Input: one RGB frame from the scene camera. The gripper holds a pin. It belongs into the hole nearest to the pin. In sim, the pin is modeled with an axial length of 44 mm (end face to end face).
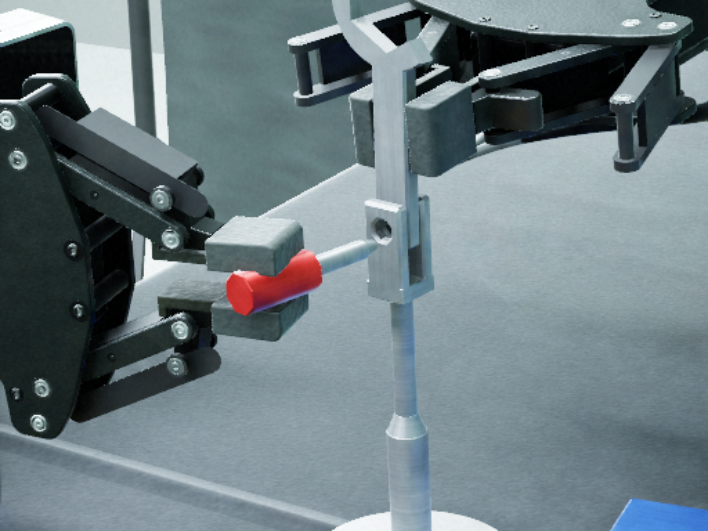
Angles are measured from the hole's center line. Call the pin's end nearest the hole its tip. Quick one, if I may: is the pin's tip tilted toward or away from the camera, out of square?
Toward
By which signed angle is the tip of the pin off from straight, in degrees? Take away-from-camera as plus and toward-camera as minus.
-5°
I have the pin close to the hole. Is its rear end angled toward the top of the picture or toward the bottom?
Top
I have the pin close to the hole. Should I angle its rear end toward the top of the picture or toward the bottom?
Bottom
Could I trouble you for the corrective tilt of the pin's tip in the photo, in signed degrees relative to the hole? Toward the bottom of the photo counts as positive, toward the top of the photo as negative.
-3°
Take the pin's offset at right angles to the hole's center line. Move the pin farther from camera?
Yes
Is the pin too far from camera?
No
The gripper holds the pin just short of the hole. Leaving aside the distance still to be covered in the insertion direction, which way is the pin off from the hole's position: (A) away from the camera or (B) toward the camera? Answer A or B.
B
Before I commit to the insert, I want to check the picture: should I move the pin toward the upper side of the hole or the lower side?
Move it toward the upper side in the picture.
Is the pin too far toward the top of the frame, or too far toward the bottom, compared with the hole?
Too far toward the bottom
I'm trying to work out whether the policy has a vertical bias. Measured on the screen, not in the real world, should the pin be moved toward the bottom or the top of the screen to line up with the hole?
Top
